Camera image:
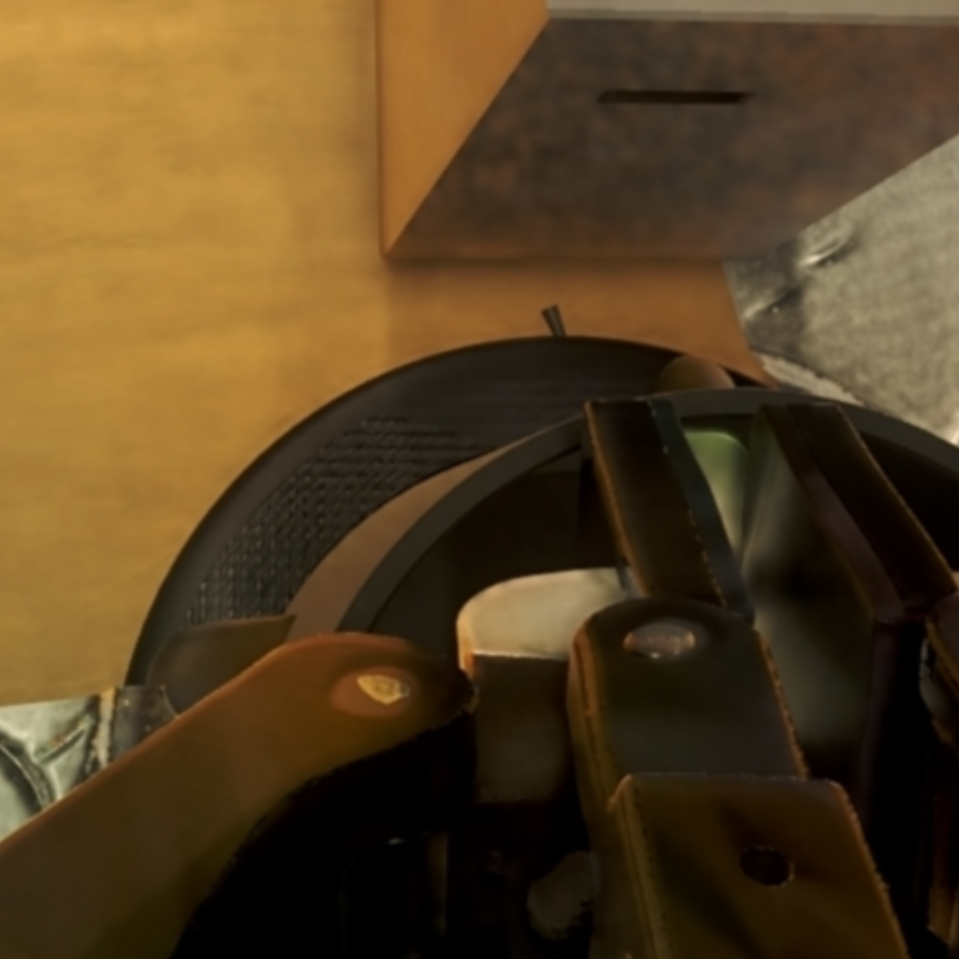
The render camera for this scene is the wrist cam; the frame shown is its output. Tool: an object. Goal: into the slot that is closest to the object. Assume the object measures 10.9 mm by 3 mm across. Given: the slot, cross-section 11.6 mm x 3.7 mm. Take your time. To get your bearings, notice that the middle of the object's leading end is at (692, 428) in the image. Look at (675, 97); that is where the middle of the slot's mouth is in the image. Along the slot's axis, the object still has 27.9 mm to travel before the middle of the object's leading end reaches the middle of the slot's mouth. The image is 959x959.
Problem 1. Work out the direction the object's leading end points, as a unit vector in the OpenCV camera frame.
[-0.01, -0.99, 0.10]
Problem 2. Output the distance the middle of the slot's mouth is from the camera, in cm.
18.0 cm
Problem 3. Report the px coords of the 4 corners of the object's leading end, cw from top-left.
(638, 428), (749, 425), (746, 429), (637, 432)
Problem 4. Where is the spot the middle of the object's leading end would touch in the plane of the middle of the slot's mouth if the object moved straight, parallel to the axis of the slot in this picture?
(681, 107)
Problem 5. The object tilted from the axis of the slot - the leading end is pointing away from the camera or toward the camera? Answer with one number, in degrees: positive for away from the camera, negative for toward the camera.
0
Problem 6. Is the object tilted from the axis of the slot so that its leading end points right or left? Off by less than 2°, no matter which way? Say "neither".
neither
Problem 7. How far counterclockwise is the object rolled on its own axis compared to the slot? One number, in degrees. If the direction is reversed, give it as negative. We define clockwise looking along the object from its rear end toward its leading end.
14
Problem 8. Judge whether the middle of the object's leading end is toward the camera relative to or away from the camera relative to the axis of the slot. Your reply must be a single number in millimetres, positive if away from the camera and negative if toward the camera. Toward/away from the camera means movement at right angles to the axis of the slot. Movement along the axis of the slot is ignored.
3
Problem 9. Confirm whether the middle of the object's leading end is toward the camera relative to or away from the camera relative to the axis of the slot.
Away
